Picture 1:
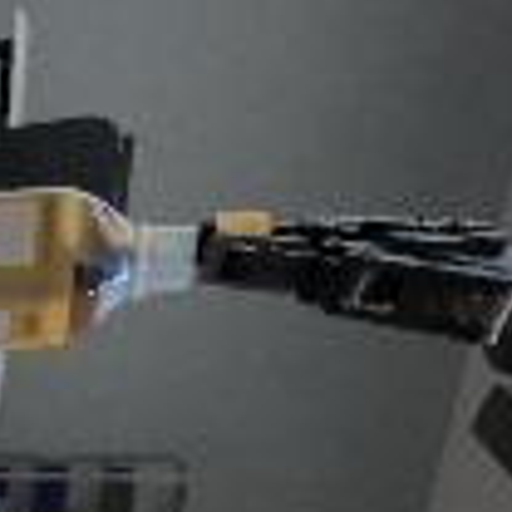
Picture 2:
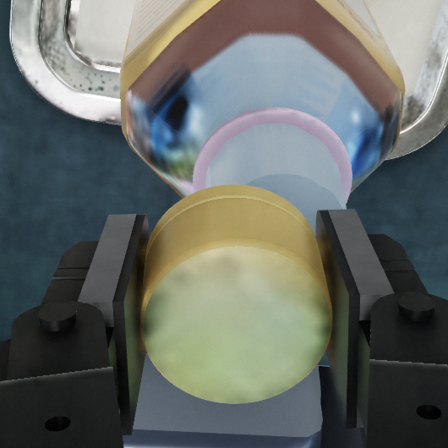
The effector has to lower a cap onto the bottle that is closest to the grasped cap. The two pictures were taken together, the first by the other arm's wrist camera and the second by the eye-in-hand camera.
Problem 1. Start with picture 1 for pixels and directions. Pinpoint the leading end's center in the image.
(208, 251)

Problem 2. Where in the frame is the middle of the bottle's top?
(190, 257)

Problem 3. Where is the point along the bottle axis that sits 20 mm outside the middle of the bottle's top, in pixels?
(241, 254)

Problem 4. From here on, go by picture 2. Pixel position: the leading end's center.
(232, 262)

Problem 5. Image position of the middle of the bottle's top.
(279, 234)

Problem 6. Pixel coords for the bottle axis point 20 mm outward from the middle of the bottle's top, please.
(287, 300)

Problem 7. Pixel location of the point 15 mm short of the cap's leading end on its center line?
(235, 307)

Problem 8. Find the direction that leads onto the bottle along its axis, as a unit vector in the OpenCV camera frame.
[-0.04, -0.46, 0.89]

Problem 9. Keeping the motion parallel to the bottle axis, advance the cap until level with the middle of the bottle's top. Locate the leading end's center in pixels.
(231, 238)

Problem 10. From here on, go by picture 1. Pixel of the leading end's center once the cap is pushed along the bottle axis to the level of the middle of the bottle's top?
(188, 252)

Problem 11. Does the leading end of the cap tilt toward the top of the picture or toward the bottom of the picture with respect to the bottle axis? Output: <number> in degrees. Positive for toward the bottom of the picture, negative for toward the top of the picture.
-5

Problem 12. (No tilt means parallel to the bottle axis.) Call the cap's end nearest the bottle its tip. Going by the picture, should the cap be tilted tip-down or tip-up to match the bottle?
tip-down

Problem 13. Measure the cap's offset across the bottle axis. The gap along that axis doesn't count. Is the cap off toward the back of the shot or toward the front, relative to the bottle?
Toward the back

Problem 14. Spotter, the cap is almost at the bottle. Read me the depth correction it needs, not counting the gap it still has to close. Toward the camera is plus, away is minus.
+9.0 mm

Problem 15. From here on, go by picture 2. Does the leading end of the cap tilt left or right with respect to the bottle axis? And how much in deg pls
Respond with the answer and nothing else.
1° left

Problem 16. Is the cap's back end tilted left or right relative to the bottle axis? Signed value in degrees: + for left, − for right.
-1
